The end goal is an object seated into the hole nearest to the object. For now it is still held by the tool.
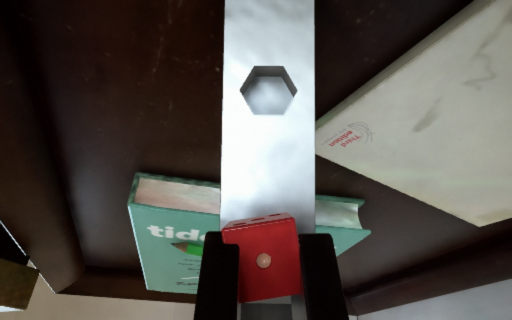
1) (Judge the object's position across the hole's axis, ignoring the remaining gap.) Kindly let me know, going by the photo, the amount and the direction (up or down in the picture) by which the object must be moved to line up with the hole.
Down, 7.6 mm
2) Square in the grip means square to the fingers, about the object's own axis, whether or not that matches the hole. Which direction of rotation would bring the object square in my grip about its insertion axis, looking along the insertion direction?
Clockwise
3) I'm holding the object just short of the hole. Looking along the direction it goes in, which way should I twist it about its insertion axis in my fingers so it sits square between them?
Clockwise
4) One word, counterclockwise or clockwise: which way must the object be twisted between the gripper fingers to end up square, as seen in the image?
clockwise
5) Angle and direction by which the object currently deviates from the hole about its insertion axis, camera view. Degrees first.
10° counterclockwise
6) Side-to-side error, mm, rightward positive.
-0.9 mm
